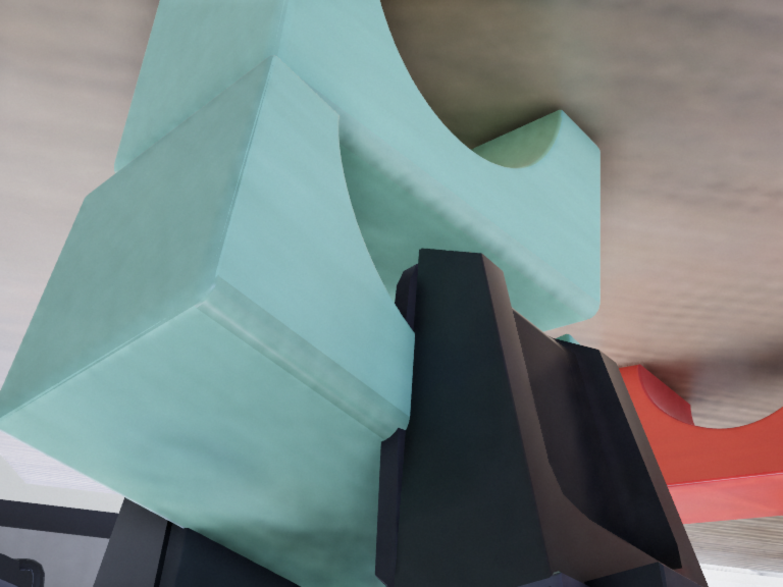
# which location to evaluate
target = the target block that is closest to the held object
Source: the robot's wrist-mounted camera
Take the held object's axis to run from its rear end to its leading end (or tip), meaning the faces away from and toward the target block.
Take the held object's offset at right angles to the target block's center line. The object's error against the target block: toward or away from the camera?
Toward
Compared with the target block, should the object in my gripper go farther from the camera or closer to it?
It should go farther from the camera.
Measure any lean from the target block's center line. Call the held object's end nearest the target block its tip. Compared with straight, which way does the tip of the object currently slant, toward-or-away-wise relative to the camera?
Away from the camera
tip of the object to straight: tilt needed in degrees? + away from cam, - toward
-15°
